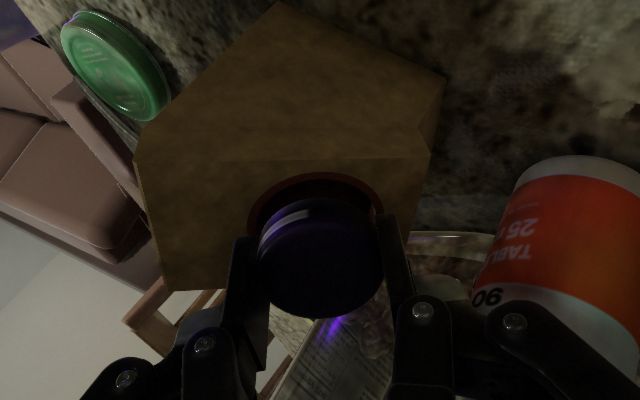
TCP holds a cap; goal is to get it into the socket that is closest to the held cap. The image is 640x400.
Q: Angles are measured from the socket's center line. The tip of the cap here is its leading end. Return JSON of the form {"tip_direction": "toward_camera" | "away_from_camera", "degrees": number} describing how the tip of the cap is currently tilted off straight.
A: {"tip_direction": "away_from_camera", "degrees": 8}
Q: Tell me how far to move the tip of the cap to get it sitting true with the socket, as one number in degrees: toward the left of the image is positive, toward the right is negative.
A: 4°
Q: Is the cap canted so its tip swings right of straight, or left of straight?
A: Right
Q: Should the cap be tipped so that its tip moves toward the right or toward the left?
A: Its tip should move toward the left.
